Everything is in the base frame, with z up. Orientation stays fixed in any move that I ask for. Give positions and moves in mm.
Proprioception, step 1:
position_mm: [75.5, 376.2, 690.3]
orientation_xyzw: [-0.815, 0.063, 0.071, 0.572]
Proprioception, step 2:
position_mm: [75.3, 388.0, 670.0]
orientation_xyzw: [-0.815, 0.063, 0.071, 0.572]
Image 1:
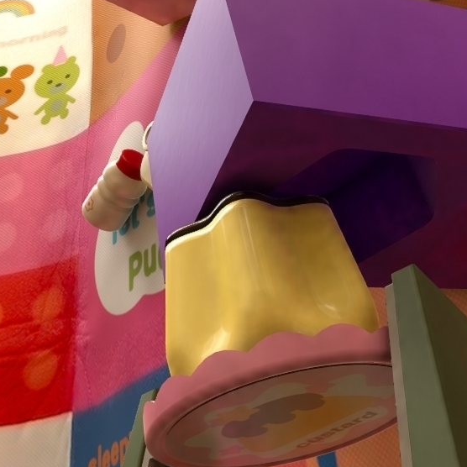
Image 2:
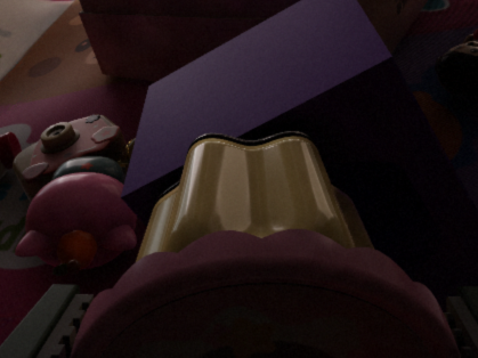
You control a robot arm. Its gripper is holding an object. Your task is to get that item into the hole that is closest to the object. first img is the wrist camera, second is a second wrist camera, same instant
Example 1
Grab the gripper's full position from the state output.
[75.3, 388.0, 670.0]

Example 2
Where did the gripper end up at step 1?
[75.5, 376.2, 690.3]
